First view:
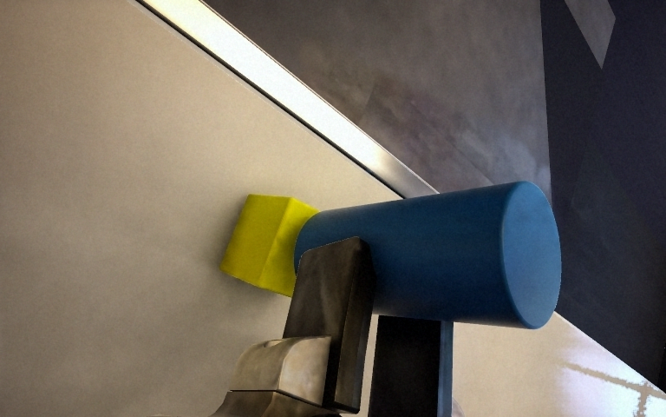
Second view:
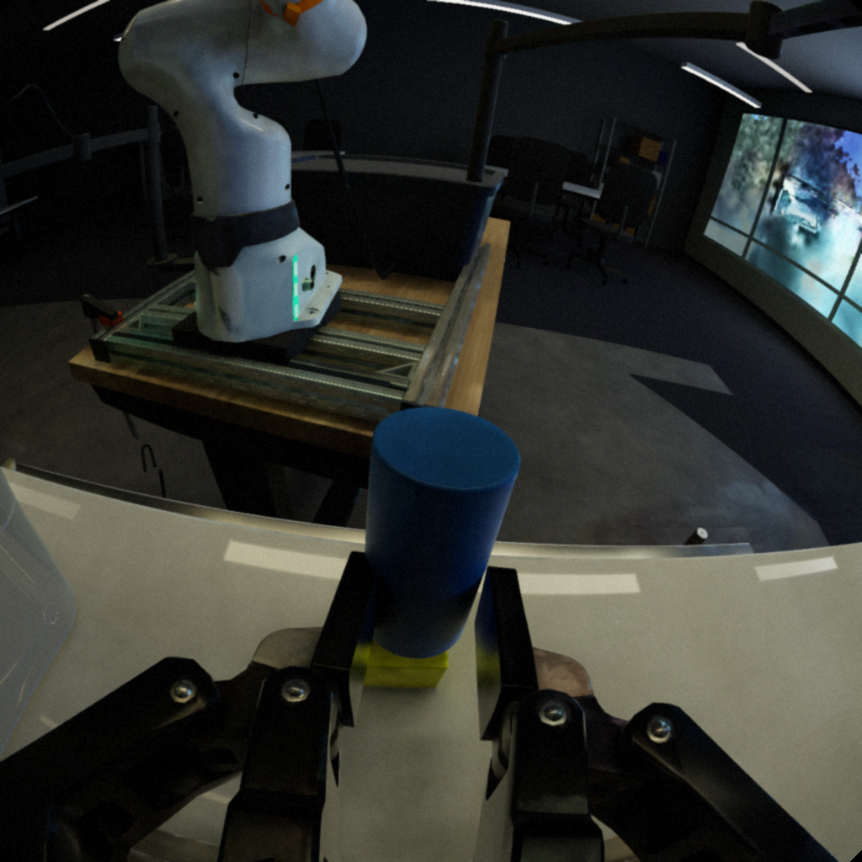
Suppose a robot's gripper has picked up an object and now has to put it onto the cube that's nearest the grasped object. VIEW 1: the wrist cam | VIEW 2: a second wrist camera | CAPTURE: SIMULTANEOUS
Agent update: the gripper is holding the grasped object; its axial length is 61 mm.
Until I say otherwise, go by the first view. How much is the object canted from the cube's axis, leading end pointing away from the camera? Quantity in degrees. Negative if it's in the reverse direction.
-3

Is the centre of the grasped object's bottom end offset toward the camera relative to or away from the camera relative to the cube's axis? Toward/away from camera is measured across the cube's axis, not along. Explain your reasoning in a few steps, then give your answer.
The first view: leading end at (331, 259), cube at (311, 255)
The second view: leading end at (414, 615), cube at (401, 624)
Let g be the gap along the axis, d the offset away from the first view's camera, and s the offset downward in the first view
s ≈ -0.4 mm
In the first view it looks 6.2 mm out along the axis: 0.6 g + 0.8 d = 6.2
In the second view it looks 3.3 mm across the axis (right is positive): 0.96 d + 0.27 s = 3.3
Solving: g = 5.6 mm, d = 3.6 mm
Final answer: Away

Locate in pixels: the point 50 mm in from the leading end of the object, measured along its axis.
(487, 257)

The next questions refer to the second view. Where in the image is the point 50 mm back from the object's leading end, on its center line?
(442, 485)

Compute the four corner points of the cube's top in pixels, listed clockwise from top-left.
(357, 581), (445, 585), (449, 668), (351, 665)

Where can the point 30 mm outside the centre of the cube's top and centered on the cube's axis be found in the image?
(408, 579)

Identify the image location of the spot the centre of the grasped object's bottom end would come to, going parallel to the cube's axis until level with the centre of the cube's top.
(412, 622)

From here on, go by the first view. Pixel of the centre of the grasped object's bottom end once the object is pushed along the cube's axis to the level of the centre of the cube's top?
(320, 256)
